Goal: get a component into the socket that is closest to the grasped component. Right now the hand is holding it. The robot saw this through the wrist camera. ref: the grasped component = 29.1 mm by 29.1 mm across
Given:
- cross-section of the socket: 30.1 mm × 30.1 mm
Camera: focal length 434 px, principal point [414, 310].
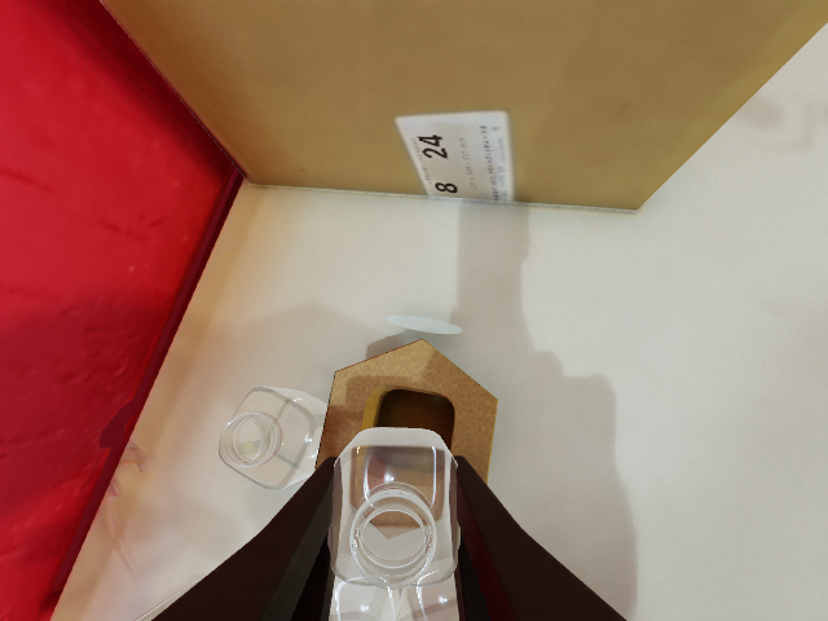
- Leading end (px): [397, 474]
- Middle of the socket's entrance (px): [406, 434]
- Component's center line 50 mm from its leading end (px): [393, 529]
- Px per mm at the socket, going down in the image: 3.2
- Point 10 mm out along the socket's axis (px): [402, 435]
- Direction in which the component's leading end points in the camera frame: [-0.02, 0.16, 0.99]
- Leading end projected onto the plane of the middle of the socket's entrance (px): [399, 472]
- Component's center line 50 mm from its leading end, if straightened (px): [367, 510]
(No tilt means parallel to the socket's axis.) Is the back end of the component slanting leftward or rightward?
It slants rightward.
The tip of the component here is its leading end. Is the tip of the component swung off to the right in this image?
No.
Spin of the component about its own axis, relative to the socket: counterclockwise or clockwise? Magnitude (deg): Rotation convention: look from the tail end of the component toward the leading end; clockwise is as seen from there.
Counterclockwise, 8.4°
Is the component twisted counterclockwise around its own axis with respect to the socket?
Yes
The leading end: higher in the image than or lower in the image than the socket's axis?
Lower
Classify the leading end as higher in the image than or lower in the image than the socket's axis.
Lower
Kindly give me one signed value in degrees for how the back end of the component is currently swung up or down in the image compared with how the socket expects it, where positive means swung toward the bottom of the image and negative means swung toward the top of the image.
+3.9°
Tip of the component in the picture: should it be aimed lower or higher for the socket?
lower
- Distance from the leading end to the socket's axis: 12 mm
